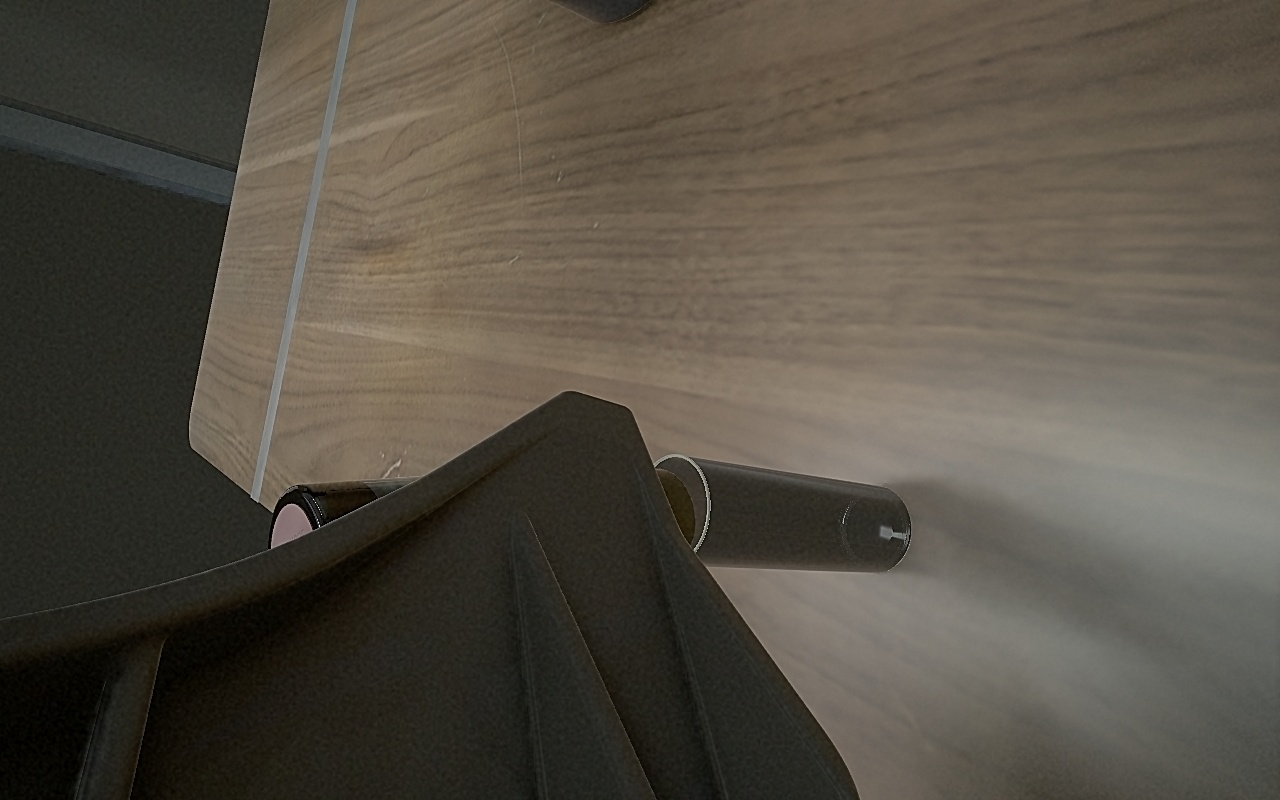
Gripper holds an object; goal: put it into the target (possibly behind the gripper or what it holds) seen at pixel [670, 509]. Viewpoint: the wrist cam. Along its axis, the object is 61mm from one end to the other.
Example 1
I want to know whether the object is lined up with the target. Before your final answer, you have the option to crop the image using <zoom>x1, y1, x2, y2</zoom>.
<zoom>560, 450, 800, 690</zoom>
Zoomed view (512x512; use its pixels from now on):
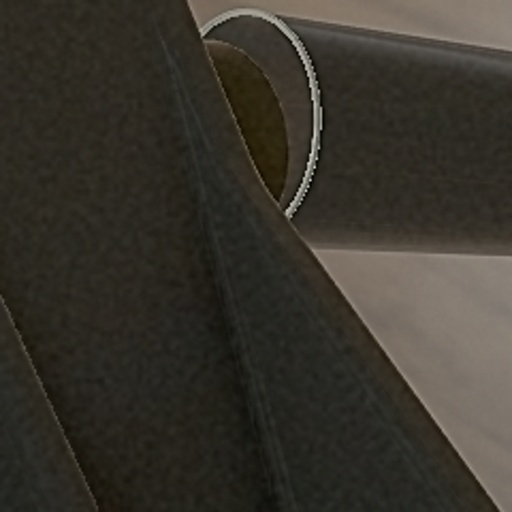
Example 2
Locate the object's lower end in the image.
(217, 142)
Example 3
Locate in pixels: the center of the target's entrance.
(235, 127)
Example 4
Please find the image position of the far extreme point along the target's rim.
(164, 121)
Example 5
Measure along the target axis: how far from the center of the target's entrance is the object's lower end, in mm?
4 mm
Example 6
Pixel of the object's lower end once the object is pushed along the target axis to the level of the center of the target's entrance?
(254, 145)
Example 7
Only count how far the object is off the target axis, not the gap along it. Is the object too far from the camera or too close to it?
Too close to the camera, by 2 mm.
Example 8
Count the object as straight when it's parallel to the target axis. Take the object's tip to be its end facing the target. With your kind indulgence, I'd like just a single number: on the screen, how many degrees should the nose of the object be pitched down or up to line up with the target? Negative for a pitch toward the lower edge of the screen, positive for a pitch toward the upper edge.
-9°
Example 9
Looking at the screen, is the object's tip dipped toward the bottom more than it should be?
No
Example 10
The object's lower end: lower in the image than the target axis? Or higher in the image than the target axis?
Lower
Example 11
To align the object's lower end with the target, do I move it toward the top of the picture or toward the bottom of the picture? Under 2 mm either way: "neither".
neither
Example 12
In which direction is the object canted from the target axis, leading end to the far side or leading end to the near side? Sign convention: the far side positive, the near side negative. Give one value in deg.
+4
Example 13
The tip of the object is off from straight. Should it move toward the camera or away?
toward
